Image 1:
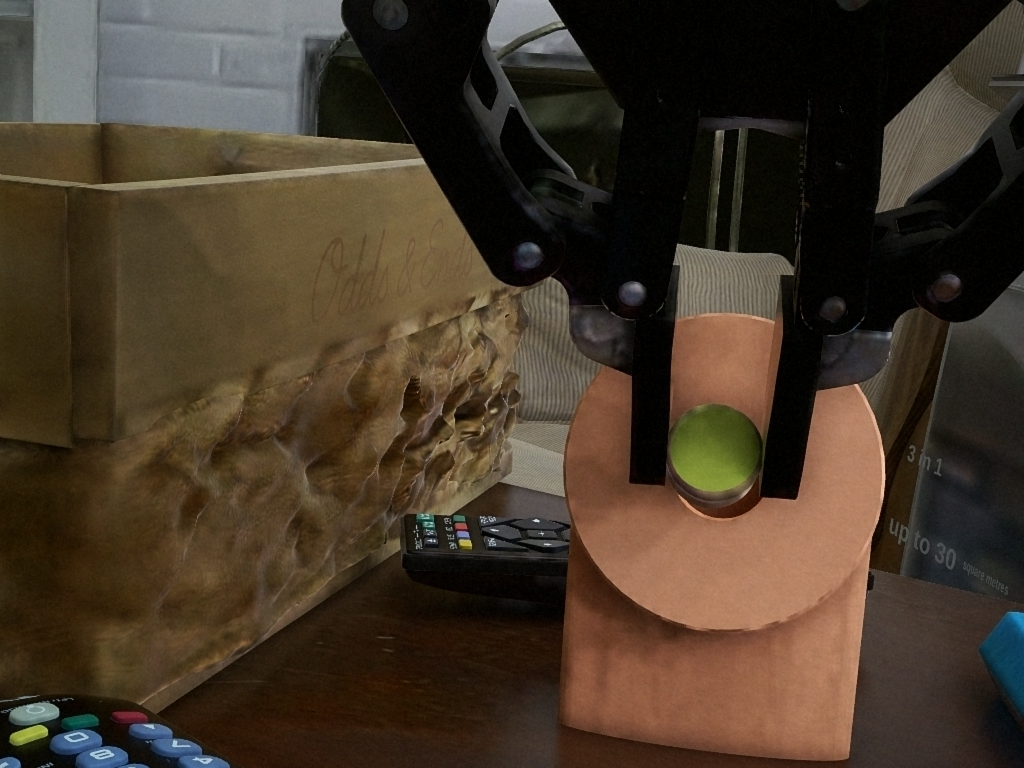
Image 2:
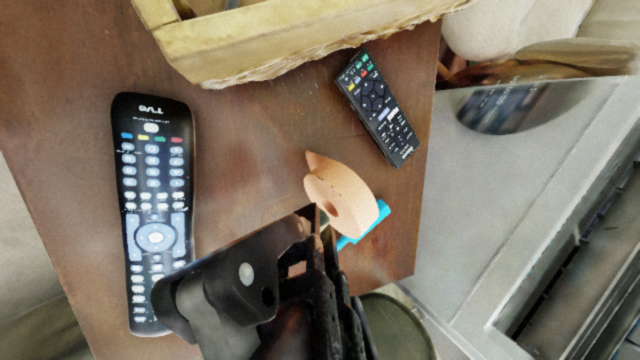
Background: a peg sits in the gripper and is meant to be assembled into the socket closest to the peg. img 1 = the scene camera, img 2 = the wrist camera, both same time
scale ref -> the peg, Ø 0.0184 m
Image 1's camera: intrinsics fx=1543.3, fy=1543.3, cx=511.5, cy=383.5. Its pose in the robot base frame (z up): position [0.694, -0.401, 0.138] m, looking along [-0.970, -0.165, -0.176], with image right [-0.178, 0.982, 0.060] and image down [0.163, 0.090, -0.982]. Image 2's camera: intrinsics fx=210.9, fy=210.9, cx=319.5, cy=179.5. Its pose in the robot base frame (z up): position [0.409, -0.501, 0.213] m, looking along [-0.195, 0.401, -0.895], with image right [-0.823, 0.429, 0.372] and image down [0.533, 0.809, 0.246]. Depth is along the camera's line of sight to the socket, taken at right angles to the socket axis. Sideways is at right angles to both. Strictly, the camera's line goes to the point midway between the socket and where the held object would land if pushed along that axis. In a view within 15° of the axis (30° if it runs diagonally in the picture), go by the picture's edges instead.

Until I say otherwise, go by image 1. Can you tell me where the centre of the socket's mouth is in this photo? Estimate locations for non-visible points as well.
(721, 471)
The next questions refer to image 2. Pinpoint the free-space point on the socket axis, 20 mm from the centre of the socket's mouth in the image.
(311, 223)
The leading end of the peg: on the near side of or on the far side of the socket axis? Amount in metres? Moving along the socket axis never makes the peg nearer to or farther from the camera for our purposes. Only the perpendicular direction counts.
0.003 m to the near side
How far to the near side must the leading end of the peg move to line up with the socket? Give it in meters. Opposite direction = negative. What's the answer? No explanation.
-0.003
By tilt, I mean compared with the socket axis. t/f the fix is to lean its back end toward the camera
false
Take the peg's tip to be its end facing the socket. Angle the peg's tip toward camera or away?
toward
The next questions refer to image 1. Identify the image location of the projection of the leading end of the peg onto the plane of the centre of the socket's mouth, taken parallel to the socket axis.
(713, 462)
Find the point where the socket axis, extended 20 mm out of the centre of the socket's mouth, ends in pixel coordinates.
(718, 473)
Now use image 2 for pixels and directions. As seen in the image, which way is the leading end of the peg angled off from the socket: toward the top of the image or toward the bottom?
top
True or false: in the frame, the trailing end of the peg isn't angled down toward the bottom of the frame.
False
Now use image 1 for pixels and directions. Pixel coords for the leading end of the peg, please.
(711, 462)
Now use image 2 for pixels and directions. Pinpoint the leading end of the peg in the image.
(321, 214)
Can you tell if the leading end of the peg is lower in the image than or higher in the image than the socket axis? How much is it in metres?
0.001 m higher
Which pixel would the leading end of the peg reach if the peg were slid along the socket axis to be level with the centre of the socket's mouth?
(329, 206)
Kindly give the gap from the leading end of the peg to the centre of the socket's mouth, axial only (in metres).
0.010
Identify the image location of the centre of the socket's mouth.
(329, 207)
